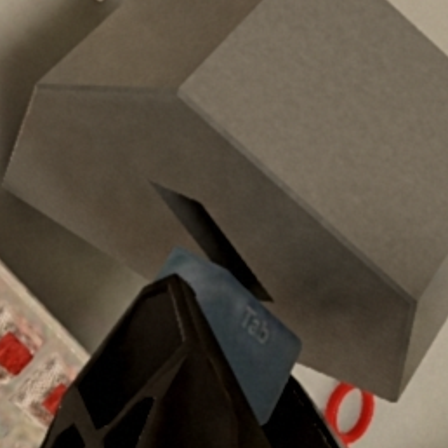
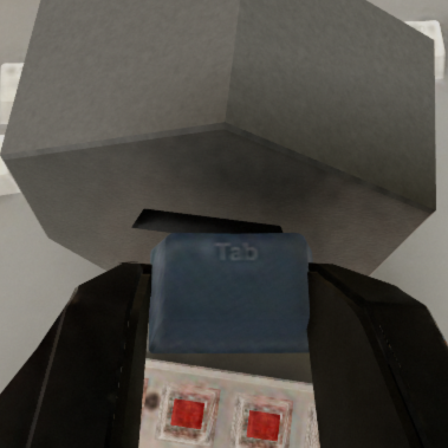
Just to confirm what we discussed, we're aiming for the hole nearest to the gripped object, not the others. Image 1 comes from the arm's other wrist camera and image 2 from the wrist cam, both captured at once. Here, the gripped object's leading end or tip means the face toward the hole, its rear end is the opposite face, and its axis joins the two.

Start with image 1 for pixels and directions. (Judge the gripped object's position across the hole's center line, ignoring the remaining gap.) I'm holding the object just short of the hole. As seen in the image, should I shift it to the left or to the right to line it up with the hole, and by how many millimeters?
To the left, 9 mm
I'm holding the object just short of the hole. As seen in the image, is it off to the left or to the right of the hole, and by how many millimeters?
To the right, 9 mm
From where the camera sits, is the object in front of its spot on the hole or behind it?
in front
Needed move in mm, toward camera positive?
-5 mm
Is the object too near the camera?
Yes
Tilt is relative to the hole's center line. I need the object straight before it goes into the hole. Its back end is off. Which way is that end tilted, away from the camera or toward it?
Away from the camera.
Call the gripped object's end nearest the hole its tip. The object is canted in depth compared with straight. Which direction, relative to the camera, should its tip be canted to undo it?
Away from the camera
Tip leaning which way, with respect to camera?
Toward the camera.
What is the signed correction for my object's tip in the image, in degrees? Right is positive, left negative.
8°
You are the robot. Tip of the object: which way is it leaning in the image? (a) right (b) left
b
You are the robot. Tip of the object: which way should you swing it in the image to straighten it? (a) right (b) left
a
